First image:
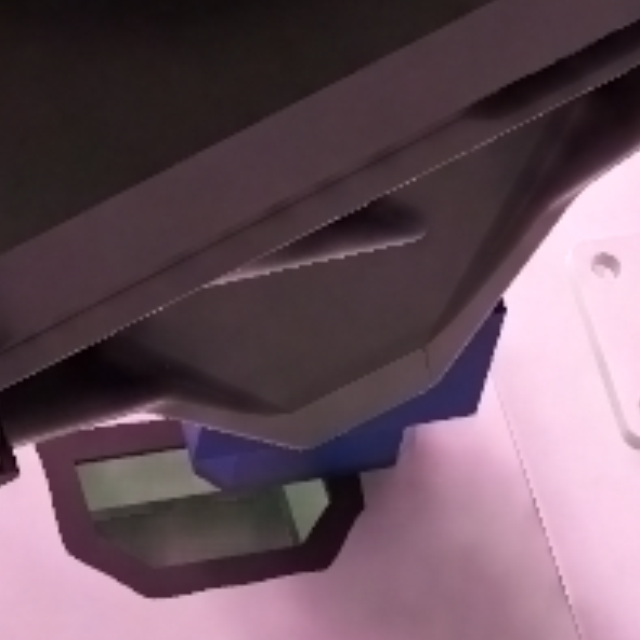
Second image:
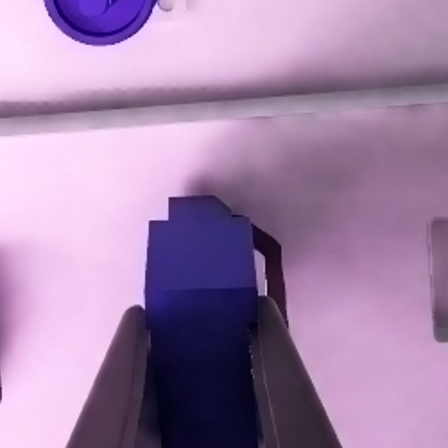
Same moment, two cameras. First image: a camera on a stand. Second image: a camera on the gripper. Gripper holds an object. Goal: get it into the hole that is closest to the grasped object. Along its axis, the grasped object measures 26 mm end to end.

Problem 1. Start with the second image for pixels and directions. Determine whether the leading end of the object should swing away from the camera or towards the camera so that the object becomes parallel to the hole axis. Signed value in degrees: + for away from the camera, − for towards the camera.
6.5
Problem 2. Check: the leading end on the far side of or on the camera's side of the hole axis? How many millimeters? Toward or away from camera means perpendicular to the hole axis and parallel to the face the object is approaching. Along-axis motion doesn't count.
Camera's side, 7.1 mm
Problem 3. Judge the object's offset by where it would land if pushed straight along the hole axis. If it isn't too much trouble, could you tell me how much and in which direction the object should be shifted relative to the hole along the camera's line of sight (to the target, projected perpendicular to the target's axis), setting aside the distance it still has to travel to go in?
7.1 mm away from the camera
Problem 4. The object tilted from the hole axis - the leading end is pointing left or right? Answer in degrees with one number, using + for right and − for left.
-0.5
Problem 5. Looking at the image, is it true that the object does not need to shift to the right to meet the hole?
No
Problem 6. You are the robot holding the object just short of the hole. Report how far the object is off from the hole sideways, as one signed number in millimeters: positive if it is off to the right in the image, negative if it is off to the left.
-3.6 mm
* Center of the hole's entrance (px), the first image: [209, 499]
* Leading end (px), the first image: [298, 433]
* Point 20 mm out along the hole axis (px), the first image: [270, 366]
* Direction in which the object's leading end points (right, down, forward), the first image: [-0.16, 0.46, 0.87]
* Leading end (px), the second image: [202, 255]
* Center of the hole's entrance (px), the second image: [230, 300]
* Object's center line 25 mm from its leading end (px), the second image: [204, 369]
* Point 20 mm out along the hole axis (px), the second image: [234, 375]
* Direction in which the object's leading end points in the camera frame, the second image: [-0.01, -0.26, 0.97]
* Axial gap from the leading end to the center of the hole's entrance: 2.1 mm
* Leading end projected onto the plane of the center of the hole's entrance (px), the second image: [202, 248]
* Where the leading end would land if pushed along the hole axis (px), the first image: [292, 447]
